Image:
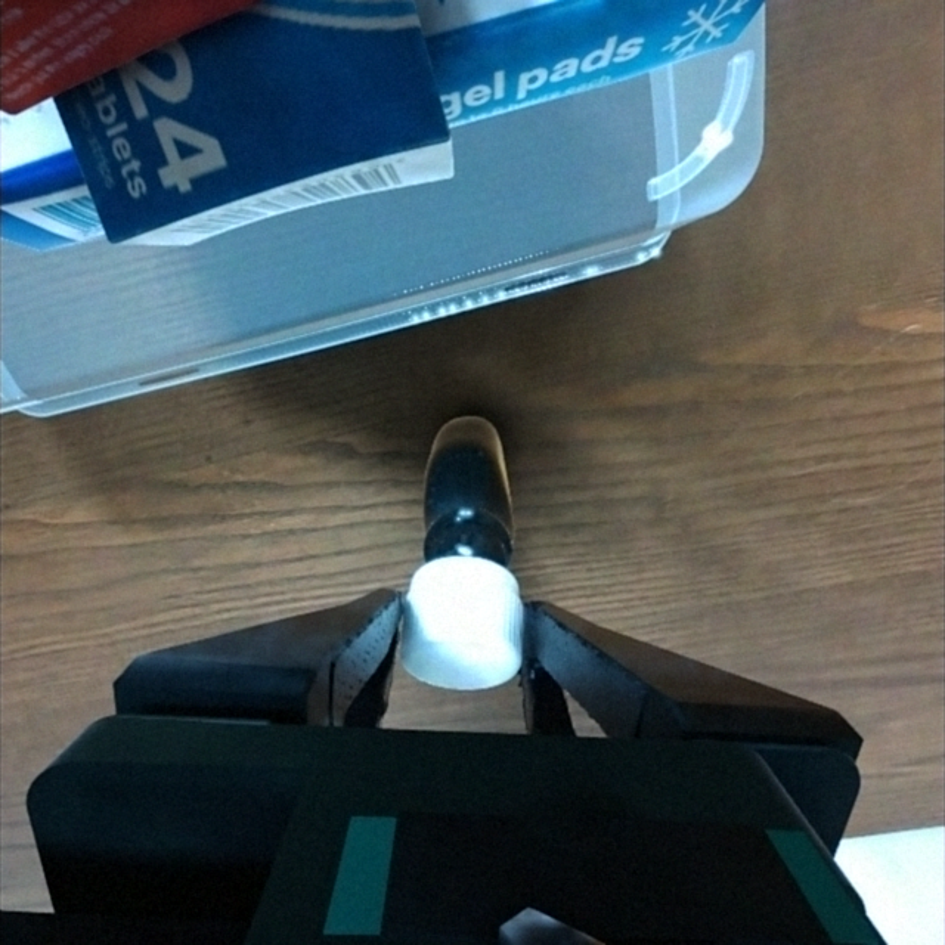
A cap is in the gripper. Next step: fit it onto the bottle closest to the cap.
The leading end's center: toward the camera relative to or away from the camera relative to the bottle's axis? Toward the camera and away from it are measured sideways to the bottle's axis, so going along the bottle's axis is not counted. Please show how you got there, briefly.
Leading end at [464, 588], bottle at [466, 576]
Gap along the axis ≈ 14.0 mm
Pushed straight on, it lands at [466, 561]
Its miss has a component of 14.4 px toward the camera
Scale that way ≈ 2.92 px/mm
Offset = 14.4 / 2.92 = 4.9 mm
=> Toward

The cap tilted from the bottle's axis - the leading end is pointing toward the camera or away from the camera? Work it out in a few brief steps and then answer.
If it were straight, the cap would be seen about 34° from end-on
It's seen about 57° from end-on
Its back end leans 57 - 34 = 23° away from the camera, so its leading end points toward the camera
=> Toward

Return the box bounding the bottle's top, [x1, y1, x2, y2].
[425, 540, 506, 609]

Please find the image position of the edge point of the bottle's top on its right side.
[506, 578]

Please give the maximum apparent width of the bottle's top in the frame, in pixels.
81 px

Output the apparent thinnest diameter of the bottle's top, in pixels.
69 px

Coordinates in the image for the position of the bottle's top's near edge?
[468, 540]

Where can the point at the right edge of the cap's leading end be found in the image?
[518, 591]

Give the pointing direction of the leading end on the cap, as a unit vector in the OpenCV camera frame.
[0.04, -0.68, 0.73]

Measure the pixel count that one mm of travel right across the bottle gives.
3.3

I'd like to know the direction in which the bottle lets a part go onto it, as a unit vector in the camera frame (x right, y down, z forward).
[0.02, -0.34, 0.94]
